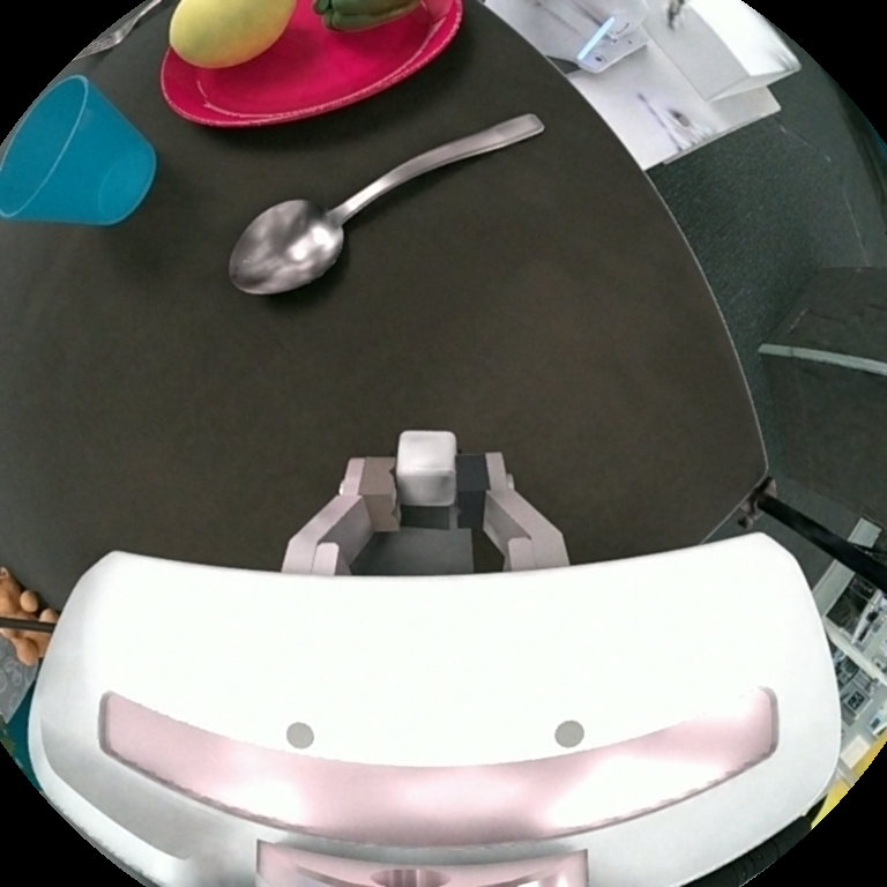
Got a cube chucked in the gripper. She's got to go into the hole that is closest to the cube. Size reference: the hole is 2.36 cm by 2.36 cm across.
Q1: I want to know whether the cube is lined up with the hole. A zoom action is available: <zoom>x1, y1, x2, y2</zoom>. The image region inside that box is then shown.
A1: <zoom>350, 390, 520, 560</zoom>
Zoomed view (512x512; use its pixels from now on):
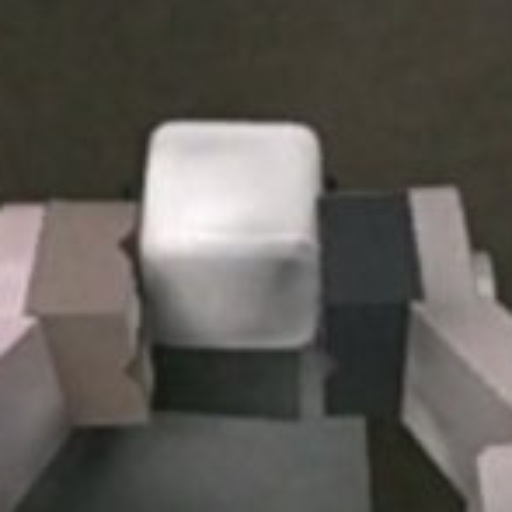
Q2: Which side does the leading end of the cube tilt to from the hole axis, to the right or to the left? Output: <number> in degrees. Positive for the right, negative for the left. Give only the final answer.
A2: 8
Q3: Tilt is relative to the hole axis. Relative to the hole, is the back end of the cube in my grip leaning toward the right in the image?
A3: No
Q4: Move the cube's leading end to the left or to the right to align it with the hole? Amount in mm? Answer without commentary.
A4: 0 mm
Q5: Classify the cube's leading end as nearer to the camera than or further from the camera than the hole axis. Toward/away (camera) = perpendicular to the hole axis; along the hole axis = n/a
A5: nearer
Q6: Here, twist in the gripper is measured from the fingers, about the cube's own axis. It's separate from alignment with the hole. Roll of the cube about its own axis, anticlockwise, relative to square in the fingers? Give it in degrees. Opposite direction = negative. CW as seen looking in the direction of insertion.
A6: 0
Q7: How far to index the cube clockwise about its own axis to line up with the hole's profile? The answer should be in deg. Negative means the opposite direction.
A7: 0
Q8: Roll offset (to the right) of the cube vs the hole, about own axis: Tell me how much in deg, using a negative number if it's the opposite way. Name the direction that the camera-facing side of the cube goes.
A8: 0
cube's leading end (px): (232, 288)
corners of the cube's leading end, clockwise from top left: (160, 228), (307, 230), (312, 354), (151, 351)
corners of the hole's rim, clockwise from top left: (135, 250), (313, 268), (319, 423), (123, 407)
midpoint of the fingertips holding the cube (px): (232, 238)
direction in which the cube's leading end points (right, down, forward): [-0.04, 0.71, 0.71]
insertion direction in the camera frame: [-0.18, 0.67, 0.72]
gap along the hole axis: 12 mm
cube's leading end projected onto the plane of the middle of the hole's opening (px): (219, 344)
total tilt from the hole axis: 8 degrees
